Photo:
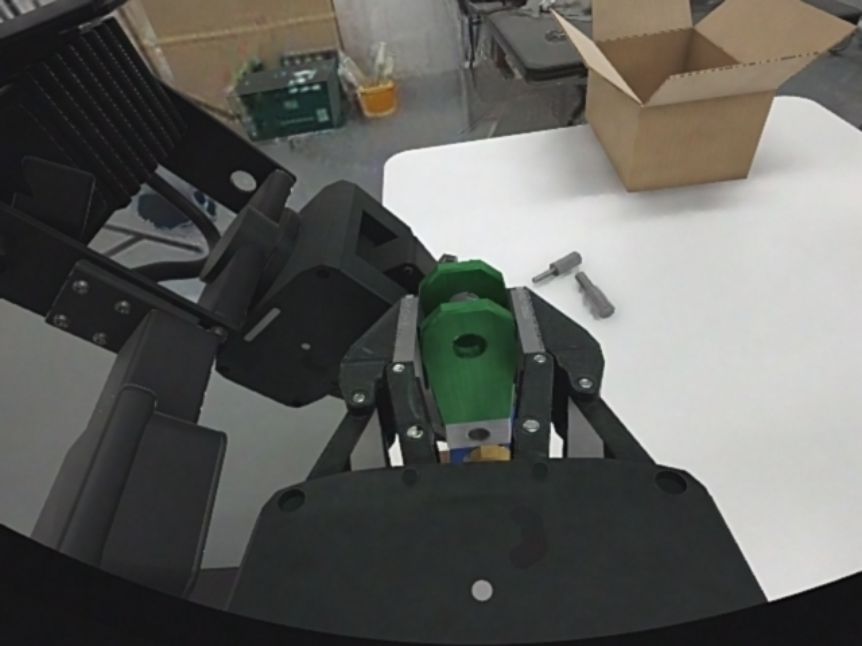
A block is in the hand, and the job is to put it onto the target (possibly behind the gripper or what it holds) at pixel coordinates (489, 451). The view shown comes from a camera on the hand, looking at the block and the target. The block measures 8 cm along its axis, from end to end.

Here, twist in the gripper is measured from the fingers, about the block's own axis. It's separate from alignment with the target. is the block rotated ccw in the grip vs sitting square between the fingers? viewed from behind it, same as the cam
yes
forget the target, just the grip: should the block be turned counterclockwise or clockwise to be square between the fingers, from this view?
clockwise
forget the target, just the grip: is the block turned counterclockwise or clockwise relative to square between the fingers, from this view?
counterclockwise
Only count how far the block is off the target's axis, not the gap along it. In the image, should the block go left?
No
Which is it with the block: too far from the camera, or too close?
Too close to the camera, 3 mm.
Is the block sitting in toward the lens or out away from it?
in
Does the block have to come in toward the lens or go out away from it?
out
